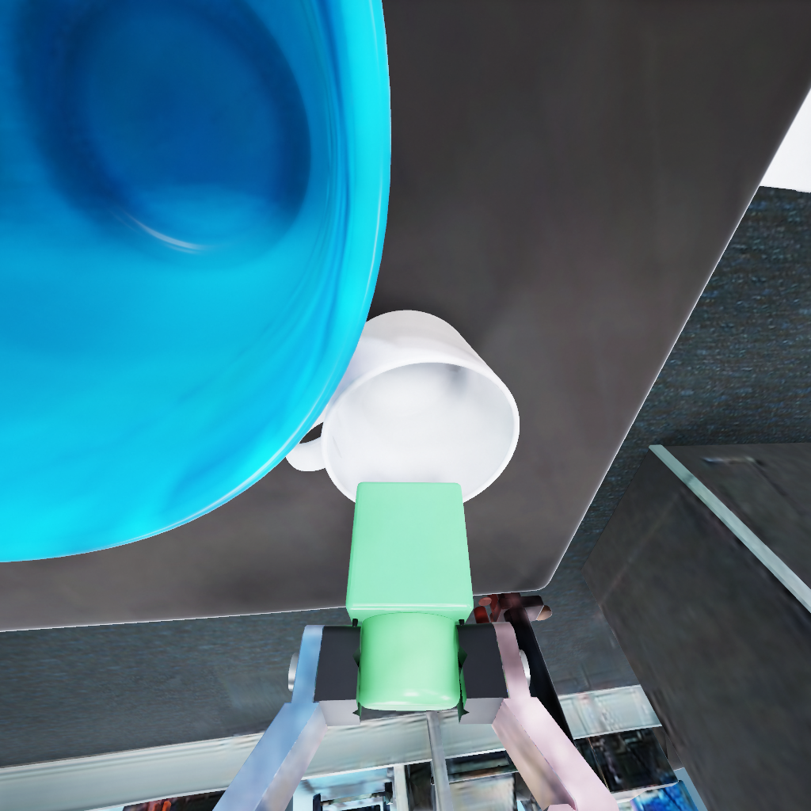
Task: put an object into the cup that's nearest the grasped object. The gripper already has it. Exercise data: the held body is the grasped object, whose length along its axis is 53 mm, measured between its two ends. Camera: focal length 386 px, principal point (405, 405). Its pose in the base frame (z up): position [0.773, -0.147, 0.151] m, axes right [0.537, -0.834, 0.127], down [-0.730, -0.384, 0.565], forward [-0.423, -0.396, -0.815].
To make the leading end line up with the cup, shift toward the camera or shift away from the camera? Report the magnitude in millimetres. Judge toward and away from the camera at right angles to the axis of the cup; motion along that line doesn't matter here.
Toward, 19.1 mm
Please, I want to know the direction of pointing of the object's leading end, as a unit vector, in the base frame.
[0.28, 0.03, -0.96]
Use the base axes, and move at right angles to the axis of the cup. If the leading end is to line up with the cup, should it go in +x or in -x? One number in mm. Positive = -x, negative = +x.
-19.5
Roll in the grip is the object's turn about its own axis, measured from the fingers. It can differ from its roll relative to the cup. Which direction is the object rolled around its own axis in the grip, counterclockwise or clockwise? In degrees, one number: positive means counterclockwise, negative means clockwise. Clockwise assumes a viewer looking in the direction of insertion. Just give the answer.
0
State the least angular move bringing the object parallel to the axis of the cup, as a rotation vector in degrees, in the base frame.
[-2, 16, 0]
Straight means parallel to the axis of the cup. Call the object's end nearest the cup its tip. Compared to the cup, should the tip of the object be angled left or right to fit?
Left.
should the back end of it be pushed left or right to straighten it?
right
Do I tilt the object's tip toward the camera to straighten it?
No.
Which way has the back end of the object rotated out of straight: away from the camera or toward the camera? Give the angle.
Away from the camera, 13°
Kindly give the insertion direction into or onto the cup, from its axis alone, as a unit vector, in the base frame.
[0.00, 0.00, -1.00]
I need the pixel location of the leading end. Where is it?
(408, 504)
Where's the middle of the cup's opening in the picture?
(421, 446)
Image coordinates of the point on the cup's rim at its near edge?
(406, 364)
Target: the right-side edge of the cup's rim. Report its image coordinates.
(514, 427)
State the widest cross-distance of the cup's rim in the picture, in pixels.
189 px
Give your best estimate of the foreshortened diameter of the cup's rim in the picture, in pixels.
145 px
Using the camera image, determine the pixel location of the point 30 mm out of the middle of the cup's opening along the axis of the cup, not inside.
(440, 524)
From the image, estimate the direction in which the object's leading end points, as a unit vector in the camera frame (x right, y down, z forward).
[0.00, -0.76, 0.66]
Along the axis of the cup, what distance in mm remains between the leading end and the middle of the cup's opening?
5.5 mm
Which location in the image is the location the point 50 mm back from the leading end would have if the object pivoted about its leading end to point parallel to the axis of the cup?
(437, 676)
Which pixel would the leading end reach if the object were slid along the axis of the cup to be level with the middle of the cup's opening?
(406, 492)
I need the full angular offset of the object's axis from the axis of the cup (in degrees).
16°
